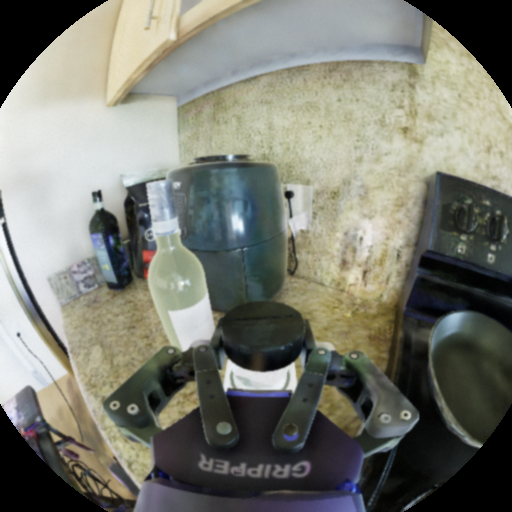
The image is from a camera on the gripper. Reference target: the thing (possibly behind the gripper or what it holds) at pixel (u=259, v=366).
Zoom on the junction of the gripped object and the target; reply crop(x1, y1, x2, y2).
crop(180, 280, 320, 420)
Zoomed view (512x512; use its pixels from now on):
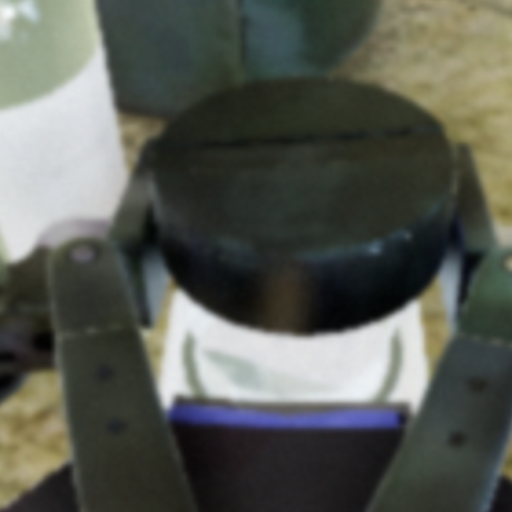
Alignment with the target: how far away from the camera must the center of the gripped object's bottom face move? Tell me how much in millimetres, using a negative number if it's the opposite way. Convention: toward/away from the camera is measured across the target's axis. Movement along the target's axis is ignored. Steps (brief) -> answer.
Leading end at [304, 230], target at [291, 314]
Gap along the axis ≈ 40.3 mm
Pushed straight on, it lands at [304, 337]
Its miss has a component of 22.9 px toward the camera
Scale that way ≈ 3.47 px/mm
Offset = 22.9 / 3.47 = 6.6 mm
So: 6.6
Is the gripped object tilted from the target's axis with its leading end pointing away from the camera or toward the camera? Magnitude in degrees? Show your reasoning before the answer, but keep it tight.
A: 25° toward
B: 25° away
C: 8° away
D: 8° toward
If it were straight, the gripped object would be seen about 40° from end-on
It's seen about 48° from end-on
Its top leans 48 - 40 = 8° away from the camera, so its leading end points toward the camera
So: D
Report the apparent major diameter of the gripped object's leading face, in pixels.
287
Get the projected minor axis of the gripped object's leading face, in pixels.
188
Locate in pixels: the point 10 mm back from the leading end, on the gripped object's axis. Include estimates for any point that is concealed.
[303, 190]
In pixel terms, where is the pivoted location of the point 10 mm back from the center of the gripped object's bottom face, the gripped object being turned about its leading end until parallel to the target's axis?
[303, 196]
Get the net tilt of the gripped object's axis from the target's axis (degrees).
9
